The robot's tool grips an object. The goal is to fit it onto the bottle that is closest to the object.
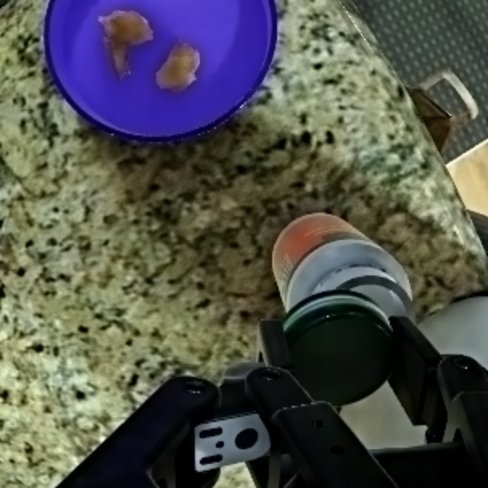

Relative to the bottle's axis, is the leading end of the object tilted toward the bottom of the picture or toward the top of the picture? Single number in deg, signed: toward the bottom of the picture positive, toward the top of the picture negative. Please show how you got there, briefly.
Leading end at (332, 339)
10 mm back along its center line: (337, 357)
If it were straight, that would be at (338, 351)
The difference has a component of 6.7 px toward the bottom of the picture
At about 2.83 px/mm, that's 6.7 / 2.83 = 2.4 mm
Its rear end leans asin(2.4 / 10) = 14° that way, so its leading end points toward the top of the picture
Final answer: -14
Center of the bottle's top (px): (366, 326)
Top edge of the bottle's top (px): (370, 274)
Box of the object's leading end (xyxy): [274, 288, 388, 383]
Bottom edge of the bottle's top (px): (360, 374)
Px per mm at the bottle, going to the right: 2.7
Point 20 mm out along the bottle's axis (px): (381, 349)
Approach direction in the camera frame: [0.03, -0.24, 0.97]
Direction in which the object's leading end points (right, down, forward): [0.02, -0.46, 0.89]
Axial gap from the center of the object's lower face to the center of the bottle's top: 6.8 mm
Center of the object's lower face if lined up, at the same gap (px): (371, 333)
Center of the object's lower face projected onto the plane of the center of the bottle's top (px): (328, 331)
